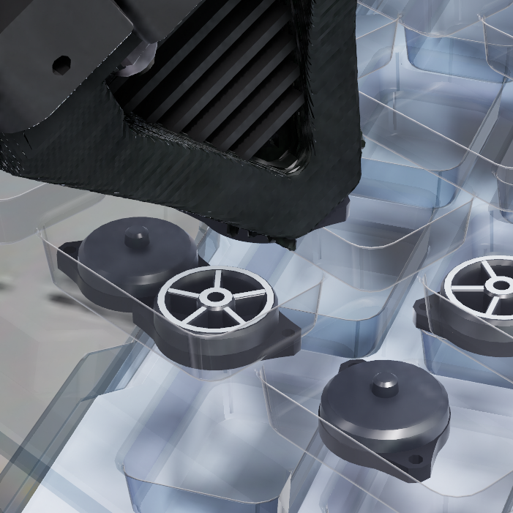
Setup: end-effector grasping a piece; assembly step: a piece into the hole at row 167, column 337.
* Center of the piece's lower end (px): x=261, y=209
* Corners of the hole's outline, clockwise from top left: x=188, y=146, x=307, y=90, x=489, y=188, x=370, y=253
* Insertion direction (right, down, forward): [-0.04, 0.82, 0.57]
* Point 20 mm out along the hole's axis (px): x=338, y=59
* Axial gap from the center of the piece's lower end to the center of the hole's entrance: 3.2 mm
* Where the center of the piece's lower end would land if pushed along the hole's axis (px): x=262, y=226

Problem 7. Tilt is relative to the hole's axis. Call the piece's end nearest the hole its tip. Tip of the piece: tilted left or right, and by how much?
Left by 1.9°

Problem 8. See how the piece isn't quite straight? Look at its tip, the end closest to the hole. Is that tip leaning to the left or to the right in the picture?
Left

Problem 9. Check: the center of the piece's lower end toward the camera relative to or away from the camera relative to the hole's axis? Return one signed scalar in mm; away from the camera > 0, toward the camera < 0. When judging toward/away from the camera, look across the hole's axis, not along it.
-17.2

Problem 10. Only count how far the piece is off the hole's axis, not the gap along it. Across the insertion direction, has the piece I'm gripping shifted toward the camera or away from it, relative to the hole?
It has shifted toward the camera.

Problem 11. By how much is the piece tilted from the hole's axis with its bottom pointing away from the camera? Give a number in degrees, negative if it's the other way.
-0.8

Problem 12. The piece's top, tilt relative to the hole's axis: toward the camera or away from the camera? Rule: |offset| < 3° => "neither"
neither
